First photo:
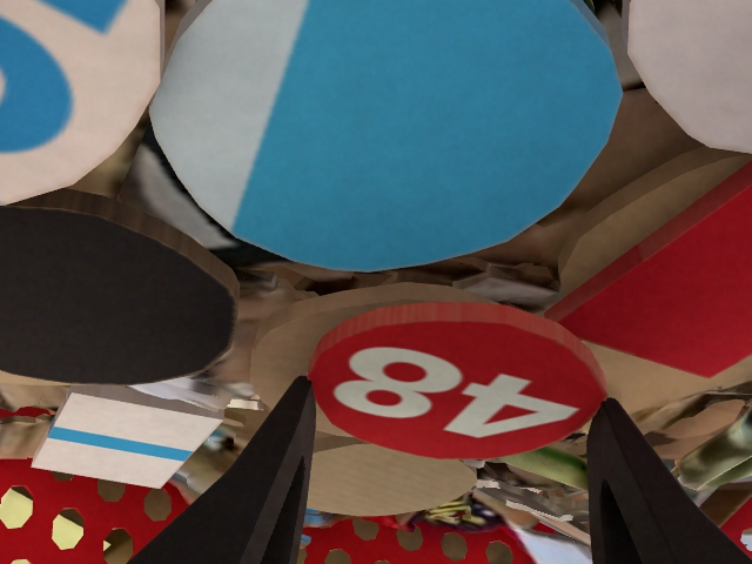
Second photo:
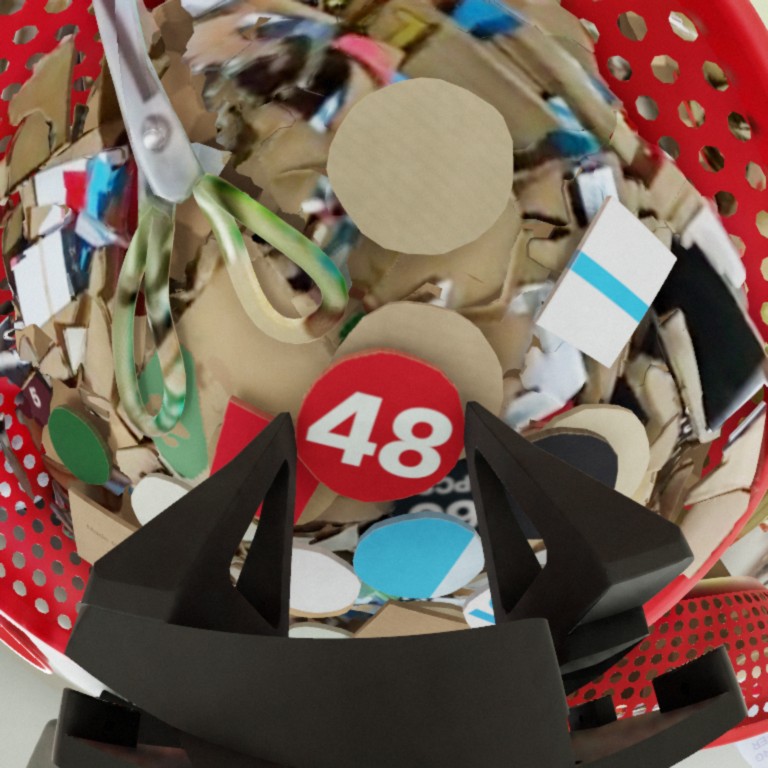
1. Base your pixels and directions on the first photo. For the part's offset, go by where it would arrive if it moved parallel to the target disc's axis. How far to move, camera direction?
8.7 mm away from the camera.
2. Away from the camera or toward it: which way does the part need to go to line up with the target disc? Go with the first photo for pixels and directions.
away
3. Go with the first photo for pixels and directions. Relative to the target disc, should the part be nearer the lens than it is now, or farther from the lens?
Farther
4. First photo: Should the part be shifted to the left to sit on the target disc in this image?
Yes
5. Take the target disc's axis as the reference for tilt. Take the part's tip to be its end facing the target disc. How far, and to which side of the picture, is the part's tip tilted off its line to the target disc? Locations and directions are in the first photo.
6° to the right
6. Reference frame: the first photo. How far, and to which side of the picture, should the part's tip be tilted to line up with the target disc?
6° to the left
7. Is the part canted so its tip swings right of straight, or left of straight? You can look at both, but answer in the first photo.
Right
